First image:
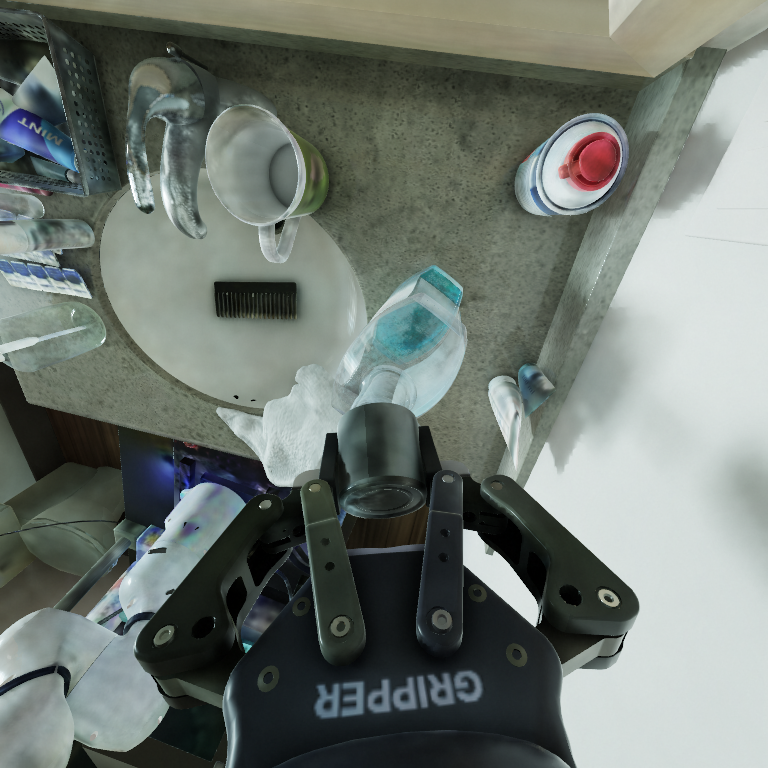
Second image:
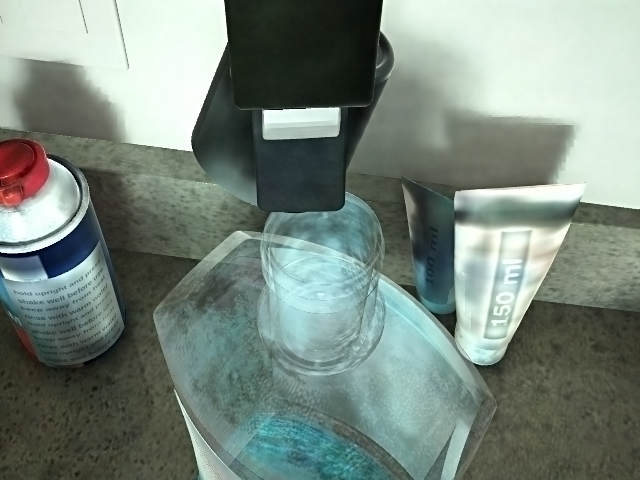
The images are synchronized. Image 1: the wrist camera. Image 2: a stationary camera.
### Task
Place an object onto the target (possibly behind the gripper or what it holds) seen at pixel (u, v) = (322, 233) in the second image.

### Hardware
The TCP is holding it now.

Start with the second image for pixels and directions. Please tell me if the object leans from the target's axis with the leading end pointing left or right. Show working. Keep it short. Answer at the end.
Leading end at (266, 161)
10 mm back along its center line: (278, 132)
If it were straight, that would be at (264, 136)
The difference has a component of 14.0 px right
At about 3.81 px/mm, that's 14.0 / 3.81 = 3.7 mm
Its rear end leans asin(3.7 / 10) = 22° that way, so its leading end points left
=> Left

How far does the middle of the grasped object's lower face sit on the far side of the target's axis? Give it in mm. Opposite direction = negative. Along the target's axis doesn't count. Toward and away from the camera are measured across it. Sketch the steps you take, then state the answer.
The second image: leading end at (266, 161), target at (322, 233)
The first image: leading end at (377, 426), target at (374, 425)
Let g be the gap along the axis, d the offset away from the second image's camera, and s the offset to the right in the second image
s ≈ -14.9 mm
In the second image it looks 19.2 mm out along the axis: 0.6 g + 0.8 d + 0.04 s = 19.2
In the first image it looks 0.1 mm out along the axis: 0.58 g - 0.29 d + 0.76 s = 0.1
Solving: g = 23.3 mm, d = 7.3 mm
=> 7.3

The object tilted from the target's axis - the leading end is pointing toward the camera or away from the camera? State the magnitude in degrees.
14 degrees toward
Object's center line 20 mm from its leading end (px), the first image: (380, 459)
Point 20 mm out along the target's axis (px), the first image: (367, 444)
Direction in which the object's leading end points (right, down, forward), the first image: [-0.08, -0.74, 0.67]
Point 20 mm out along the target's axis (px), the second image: (322, 189)
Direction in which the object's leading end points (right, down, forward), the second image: [-0.36, 0.73, 0.58]
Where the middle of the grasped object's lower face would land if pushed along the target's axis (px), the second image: (269, 214)
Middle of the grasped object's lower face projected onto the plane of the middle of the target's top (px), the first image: (385, 405)
